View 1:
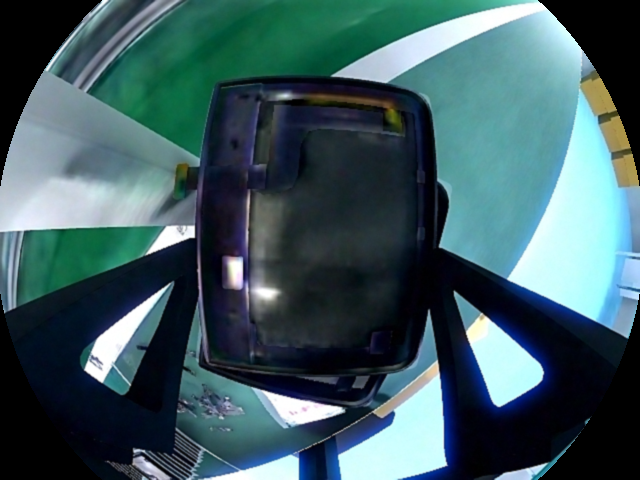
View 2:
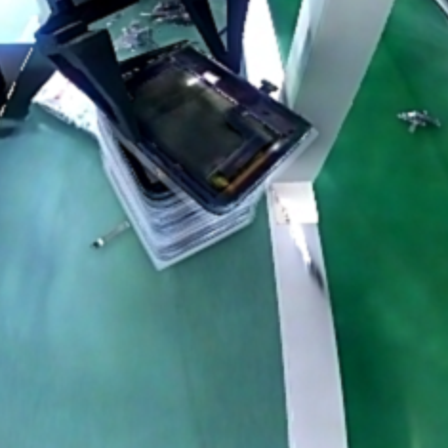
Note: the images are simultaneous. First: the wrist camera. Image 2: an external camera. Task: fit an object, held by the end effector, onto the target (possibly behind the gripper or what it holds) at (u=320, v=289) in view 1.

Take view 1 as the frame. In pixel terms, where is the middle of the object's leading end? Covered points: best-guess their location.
(316, 225)
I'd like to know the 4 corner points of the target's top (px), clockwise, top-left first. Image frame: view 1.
(262, 118), (454, 187), (367, 410), (197, 366)
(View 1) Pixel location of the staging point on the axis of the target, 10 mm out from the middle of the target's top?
(322, 296)
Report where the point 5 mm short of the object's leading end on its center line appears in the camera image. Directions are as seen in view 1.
(317, 225)
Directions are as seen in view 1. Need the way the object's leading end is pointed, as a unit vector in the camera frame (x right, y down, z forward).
[-0.03, -0.06, 1.00]
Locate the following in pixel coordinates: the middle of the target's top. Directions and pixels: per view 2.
(171, 104)
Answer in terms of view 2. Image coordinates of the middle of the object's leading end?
(199, 119)
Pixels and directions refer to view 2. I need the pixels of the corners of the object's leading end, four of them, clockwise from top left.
(82, 103), (186, 43), (320, 132), (220, 233)
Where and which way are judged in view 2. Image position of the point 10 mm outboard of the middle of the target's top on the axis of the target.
(170, 94)
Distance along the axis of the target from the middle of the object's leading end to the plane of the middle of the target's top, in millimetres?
4 mm
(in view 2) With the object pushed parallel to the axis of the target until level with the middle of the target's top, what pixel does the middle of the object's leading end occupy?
(199, 122)
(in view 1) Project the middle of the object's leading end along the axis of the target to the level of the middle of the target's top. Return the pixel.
(316, 226)
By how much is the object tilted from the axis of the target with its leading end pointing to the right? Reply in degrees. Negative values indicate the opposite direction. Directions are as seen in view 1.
+1
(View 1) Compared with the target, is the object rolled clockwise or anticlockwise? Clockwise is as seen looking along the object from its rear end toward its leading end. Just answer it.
anticlockwise
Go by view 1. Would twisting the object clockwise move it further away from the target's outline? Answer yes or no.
No
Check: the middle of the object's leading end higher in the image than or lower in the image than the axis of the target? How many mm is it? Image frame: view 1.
higher, 25 mm
